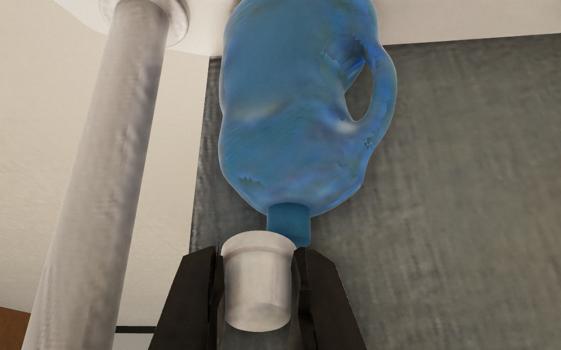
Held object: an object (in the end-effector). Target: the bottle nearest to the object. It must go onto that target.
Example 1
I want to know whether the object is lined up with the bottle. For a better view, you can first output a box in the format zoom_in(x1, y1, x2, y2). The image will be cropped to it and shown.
zoom_in(150, 180, 320, 350)
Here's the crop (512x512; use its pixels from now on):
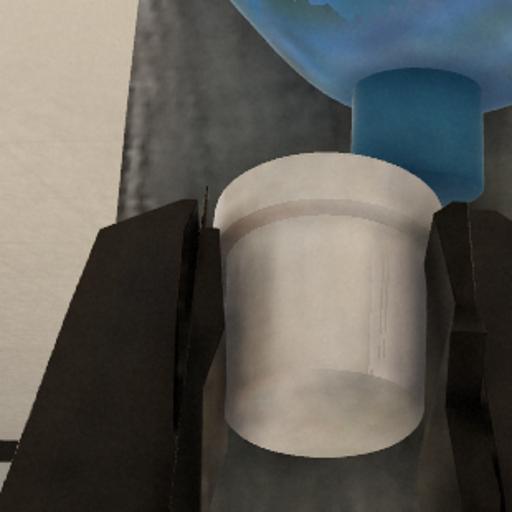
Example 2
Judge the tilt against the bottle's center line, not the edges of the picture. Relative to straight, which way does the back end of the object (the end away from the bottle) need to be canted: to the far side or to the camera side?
Far side
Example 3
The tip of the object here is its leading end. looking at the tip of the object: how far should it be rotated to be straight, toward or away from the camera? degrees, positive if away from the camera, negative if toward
-17°
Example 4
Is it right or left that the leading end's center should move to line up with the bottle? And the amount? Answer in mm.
right, 9.8 mm
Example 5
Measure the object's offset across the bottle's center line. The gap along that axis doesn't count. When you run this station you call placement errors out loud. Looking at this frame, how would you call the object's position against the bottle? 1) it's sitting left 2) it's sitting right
1
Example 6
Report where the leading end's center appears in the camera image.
(329,216)
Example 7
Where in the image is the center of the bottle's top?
(416,191)
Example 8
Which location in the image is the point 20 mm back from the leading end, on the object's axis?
(324,386)
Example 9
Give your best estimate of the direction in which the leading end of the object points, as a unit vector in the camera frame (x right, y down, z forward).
[-0.01, -0.72, 0.69]
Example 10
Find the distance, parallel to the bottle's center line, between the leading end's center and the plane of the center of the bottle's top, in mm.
3.7 mm
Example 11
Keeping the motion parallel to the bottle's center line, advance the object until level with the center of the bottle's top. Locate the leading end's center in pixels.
(331,184)
